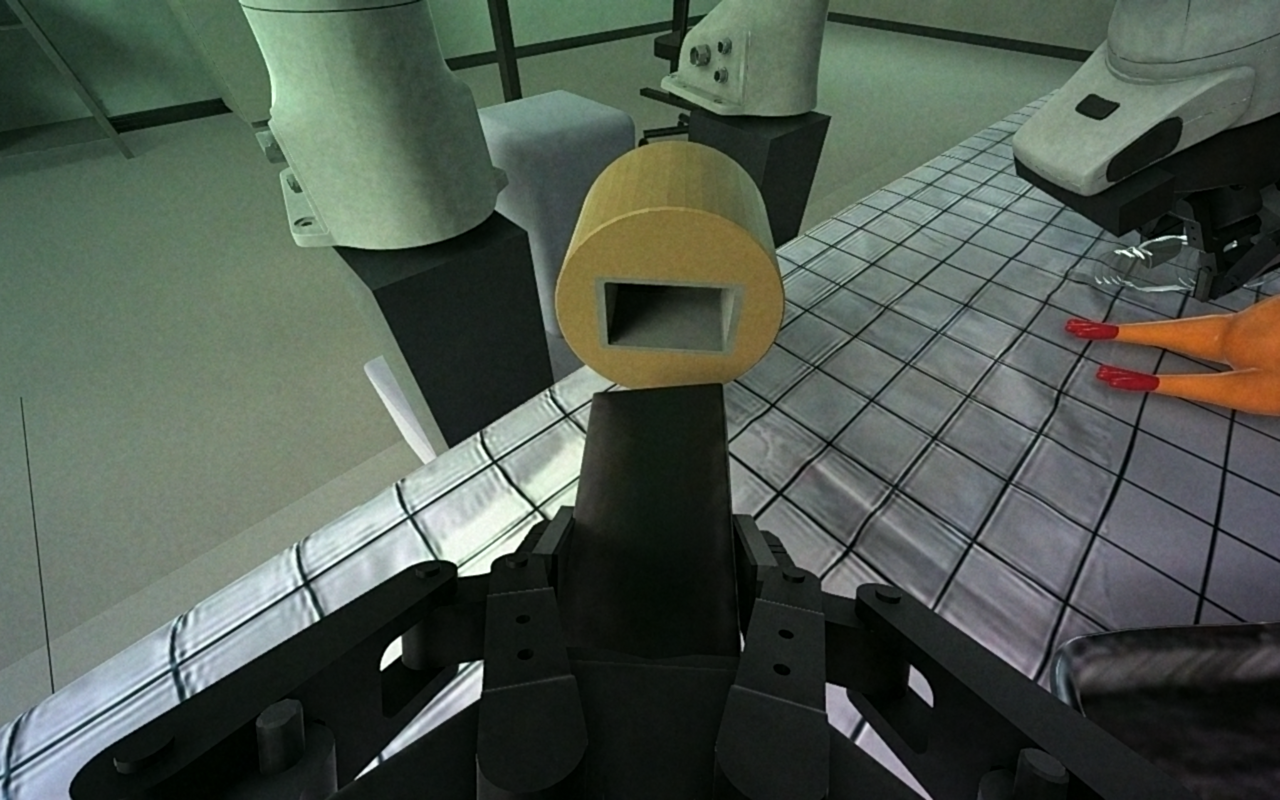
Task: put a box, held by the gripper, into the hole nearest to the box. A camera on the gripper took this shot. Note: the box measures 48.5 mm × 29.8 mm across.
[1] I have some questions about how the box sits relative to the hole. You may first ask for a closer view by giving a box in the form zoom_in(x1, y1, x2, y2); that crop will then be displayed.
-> zoom_in(360, 180, 880, 700)
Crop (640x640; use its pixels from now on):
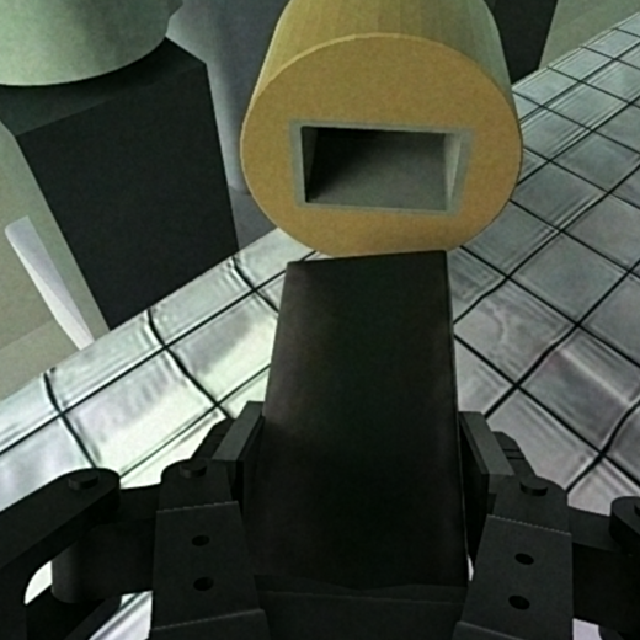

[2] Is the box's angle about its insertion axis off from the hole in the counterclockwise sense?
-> Yes.

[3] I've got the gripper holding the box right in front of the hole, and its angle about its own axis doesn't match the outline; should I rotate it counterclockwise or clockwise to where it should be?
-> Rotate it 11° clockwise.

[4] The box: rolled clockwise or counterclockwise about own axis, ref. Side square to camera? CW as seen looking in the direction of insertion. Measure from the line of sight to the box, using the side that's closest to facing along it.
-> counterclockwise

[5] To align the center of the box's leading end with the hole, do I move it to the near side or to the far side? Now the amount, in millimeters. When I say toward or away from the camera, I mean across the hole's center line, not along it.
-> 21.3 mm to the near side

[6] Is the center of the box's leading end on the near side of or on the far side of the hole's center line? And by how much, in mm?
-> 21.3 mm to the far side

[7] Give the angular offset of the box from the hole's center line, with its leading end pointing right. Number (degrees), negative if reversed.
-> -1

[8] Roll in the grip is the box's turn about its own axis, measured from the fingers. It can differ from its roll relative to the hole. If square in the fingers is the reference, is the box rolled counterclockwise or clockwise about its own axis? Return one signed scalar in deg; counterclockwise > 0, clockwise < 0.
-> +11

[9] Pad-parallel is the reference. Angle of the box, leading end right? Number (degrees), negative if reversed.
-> 0

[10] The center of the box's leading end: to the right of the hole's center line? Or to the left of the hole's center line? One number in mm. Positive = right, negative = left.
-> 0.0
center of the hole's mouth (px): [378, 170]
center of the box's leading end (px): [372, 285]
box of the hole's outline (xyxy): [300, 125, 463, 211]
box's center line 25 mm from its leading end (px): [369, 352]
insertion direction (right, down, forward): [0.07, -0.74, 0.67]
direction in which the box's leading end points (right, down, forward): [0.06, -0.74, 0.67]
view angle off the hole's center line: 38°
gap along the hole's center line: 30.8 mm
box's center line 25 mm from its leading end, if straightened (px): [368, 351]
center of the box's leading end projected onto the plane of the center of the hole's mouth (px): [375, 219]
